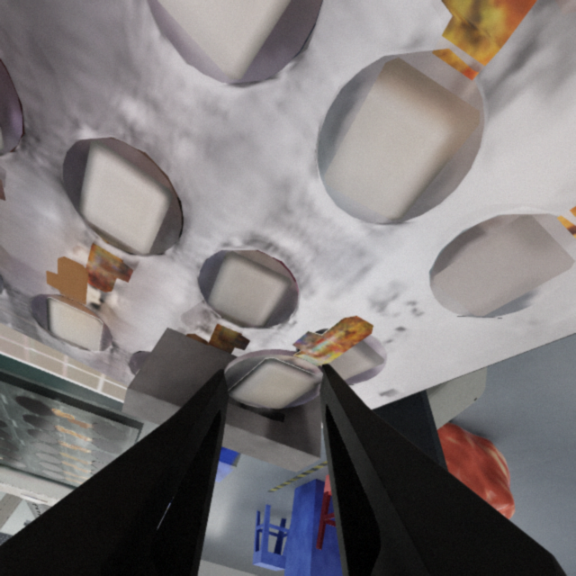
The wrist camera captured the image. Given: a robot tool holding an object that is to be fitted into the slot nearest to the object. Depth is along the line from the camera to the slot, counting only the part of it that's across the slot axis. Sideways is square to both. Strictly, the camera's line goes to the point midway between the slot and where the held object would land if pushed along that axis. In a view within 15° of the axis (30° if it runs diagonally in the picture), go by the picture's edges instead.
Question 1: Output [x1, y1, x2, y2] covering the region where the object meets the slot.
[110, 230, 350, 470]
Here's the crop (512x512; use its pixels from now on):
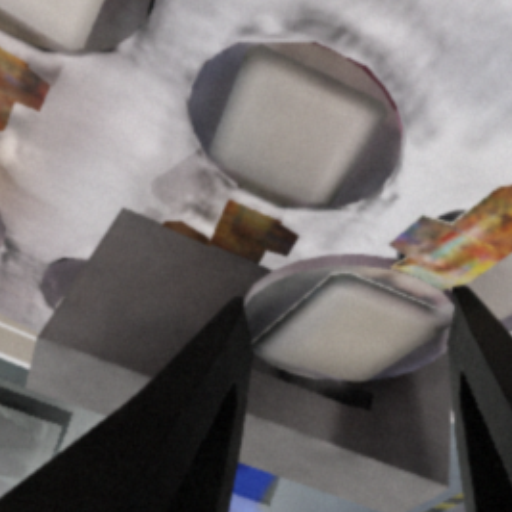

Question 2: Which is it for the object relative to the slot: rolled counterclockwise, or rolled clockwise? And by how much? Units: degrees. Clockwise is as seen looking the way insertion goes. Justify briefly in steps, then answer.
Across its leading end, its midline runs from [264, 359] to [325, 377]
Matched to the slot, that would run from [265, 354] to [324, 382]
So it's rolled about 9° counterclockwise
=> 9° counterclockwise

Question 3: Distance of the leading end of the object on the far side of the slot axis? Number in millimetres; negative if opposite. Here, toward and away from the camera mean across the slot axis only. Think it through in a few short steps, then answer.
Leading end at [295, 368], slot at [292, 373]
Gap along the axis ≈ 2.2 mm
Pushed straight in, it lands at [291, 372]
Its miss has a component of 0.0 px away from the camera
Scale that way ≈ 4.41 px/mm
Offset = 0.0 / 4.41 = 0.0 mm
=> 0.0

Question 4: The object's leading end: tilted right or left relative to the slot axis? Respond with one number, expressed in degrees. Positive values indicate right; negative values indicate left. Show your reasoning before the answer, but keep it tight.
Leading end at [295, 368]
50 mm back along its center line: [448, 254]
If it were straight, that would be at [412, 240]
The difference has a component of 36.4 px right
At about 6.37 px/mm, that's 36.4 / 6.37 = 5.7 mm
Its tail end leans asin(5.7 / 50) = 7° that way, so its leading end points left
=> -7
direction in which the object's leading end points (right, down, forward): [-0.58, 0.60, 0.55]
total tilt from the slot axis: 8°
